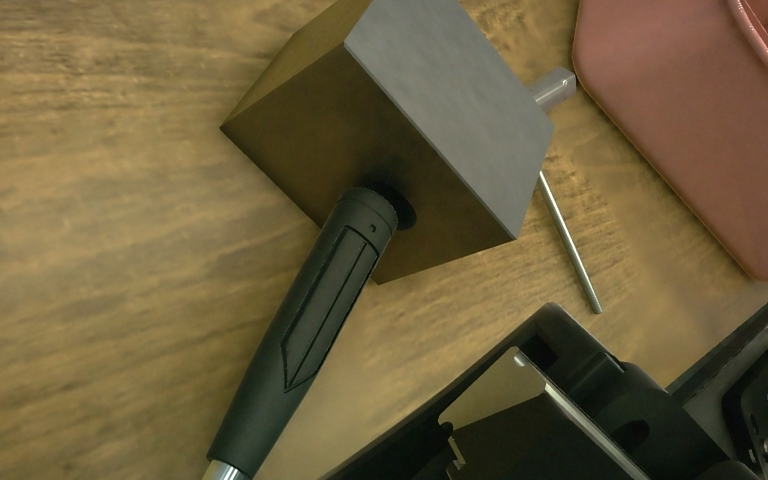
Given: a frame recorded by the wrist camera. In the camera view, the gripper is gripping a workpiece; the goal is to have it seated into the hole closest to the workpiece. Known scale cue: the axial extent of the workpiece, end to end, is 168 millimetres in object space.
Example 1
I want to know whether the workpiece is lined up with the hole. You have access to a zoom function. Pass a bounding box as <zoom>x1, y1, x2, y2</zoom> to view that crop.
<zoom>230, 130, 470, 370</zoom>
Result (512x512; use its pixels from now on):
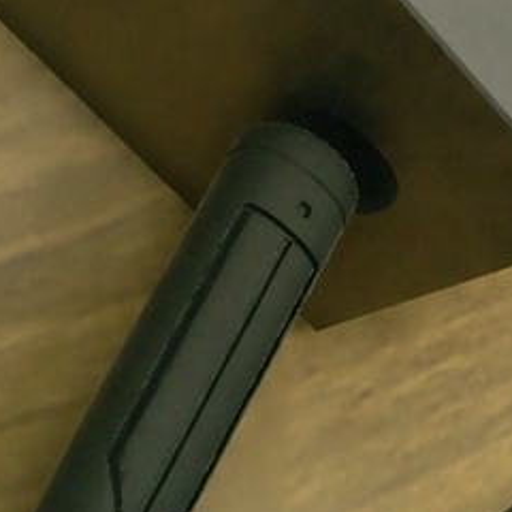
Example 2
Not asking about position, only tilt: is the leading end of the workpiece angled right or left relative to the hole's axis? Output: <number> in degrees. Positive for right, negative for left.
+1
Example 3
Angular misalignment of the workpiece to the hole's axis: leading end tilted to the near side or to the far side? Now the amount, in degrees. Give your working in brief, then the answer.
If it were straight, the workpiece would be seen about 50° from end-on
It's seen about 57° from end-on
Its rear end leans 57 - 50 = 7° to the far side, so its leading end points to the near side
=> 7° to the near side
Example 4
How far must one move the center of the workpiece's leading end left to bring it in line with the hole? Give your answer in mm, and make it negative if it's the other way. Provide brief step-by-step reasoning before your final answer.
Leading end at [304, 159], hole at [336, 163]
Gap along the axis ≈ 2.0 mm
Pushed straight in, it lands at [309, 148]
Its miss has a component of 30.3 px left
Scale that way ≈ 7.41 px/mm
Offset = 30.3 / 7.41 = 4.1 mm
=> -4.1
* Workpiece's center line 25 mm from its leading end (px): [224, 304]
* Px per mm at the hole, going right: 7.4
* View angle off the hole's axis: 49°
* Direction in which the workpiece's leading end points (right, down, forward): [0.40, -0.76, 0.52]
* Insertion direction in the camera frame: [0.35, -0.70, 0.62]
